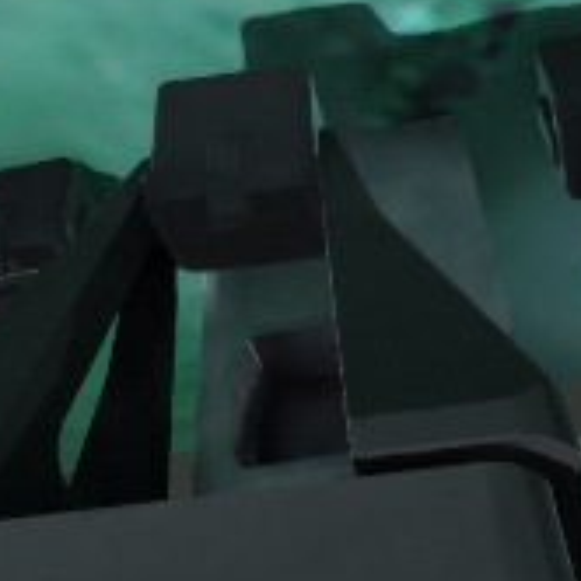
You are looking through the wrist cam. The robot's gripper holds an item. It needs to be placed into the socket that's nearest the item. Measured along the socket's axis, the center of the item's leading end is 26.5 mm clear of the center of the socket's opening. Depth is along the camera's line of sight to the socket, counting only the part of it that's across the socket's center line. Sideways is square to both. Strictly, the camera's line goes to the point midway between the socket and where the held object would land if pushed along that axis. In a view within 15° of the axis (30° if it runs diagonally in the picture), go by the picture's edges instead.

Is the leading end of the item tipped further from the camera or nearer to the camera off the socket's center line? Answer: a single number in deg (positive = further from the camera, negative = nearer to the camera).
13
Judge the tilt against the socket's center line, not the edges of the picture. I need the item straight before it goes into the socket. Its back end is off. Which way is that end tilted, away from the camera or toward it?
Toward the camera.
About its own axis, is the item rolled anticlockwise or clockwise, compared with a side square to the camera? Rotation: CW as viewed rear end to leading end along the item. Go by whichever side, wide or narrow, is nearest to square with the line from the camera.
clockwise
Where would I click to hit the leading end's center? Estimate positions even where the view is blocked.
[261, 208]
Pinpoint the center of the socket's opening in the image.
[319, 387]
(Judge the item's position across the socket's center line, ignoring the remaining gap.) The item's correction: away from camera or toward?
Toward the camera.
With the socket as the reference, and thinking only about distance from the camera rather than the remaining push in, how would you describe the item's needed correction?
Closer to the camera
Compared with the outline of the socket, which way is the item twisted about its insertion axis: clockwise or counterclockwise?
It's twisted clockwise.
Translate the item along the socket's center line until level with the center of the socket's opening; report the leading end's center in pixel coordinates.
[295, 289]
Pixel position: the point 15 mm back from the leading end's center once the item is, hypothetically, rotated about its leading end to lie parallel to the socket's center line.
[239, 155]
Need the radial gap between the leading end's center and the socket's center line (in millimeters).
21.3
